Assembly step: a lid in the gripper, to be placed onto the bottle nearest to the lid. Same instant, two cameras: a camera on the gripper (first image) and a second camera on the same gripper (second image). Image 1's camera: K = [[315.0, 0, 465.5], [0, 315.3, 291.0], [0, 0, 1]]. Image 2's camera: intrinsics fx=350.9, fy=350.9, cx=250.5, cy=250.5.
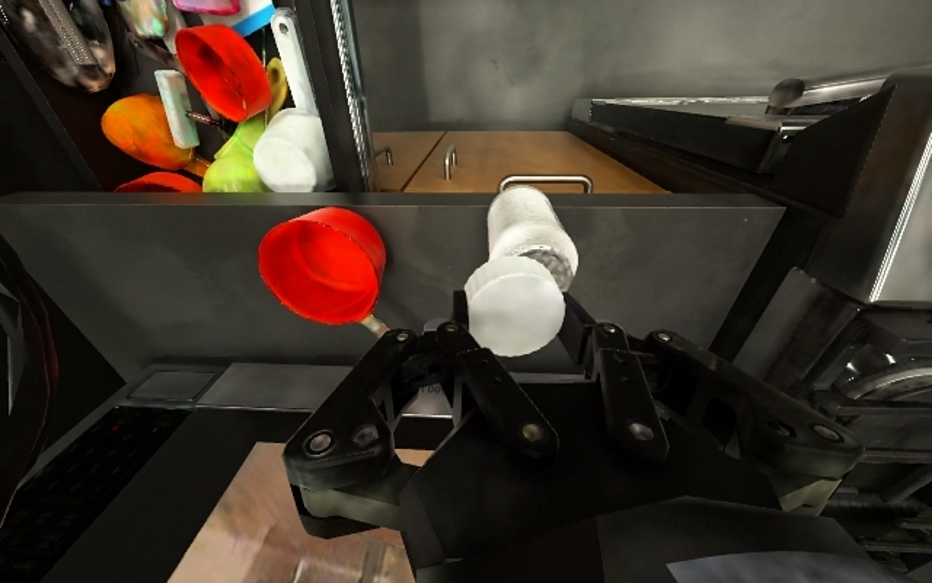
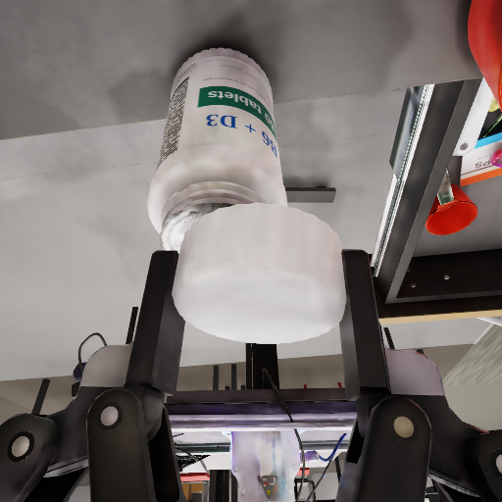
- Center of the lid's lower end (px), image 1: (509, 298)
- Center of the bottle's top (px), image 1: (536, 279)
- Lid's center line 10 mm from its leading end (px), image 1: (512, 308)
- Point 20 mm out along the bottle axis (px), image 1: (541, 299)
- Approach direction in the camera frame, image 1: [0.05, -0.55, 0.83]
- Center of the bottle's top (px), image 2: (217, 245)
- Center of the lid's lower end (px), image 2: (261, 257)
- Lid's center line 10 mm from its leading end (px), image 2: (260, 285)
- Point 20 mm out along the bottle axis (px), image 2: (216, 292)
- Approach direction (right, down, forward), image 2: [-0.03, -0.78, 0.63]
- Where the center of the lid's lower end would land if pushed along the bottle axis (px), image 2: (259, 230)
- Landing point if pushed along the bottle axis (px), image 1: (507, 286)
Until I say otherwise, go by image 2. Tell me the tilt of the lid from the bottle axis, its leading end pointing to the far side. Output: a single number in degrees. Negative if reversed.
-3
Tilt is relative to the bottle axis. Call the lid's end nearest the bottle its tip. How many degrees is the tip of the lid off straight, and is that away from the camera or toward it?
3°, toward the camera
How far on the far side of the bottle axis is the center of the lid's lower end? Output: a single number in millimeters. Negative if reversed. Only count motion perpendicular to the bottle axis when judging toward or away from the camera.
-7.3
